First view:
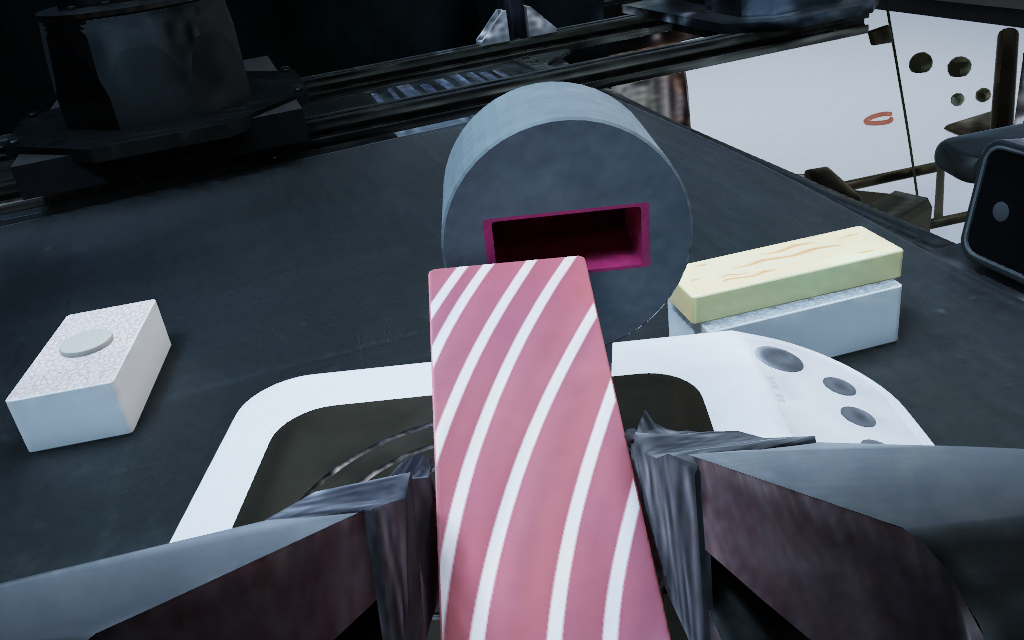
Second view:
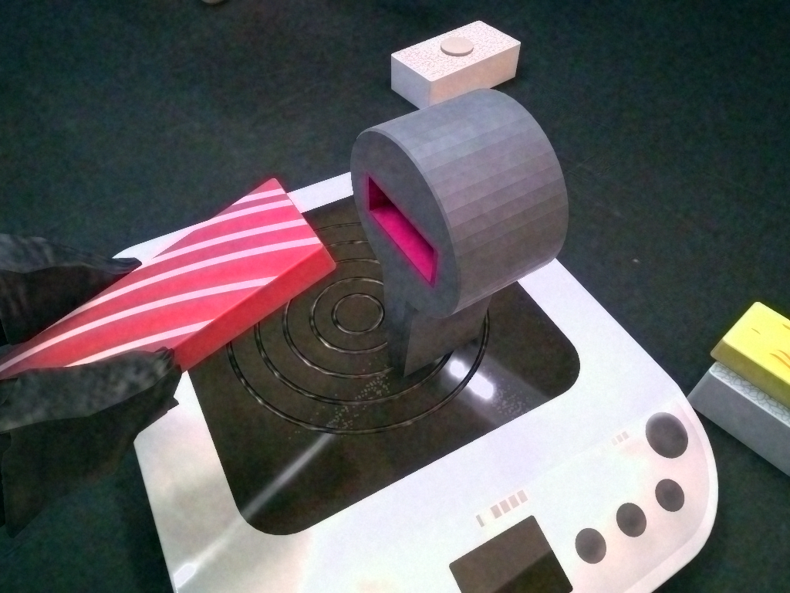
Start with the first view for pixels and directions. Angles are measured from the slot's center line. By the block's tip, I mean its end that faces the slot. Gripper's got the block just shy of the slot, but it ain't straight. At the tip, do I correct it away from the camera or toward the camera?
Away
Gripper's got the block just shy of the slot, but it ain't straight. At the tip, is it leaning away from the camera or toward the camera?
Toward
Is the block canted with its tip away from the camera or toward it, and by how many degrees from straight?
Tip toward the camera, 16.5°
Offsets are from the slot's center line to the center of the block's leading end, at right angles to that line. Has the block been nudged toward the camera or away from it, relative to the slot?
Toward it
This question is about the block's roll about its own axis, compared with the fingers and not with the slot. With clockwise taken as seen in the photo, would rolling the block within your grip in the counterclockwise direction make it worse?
No
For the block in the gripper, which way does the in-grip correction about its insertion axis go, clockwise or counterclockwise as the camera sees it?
counterclockwise
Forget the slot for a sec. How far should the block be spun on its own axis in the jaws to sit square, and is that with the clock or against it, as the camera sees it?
3.1 degrees against the clock
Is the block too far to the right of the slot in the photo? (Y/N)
N
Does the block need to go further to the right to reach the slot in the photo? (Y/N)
Y
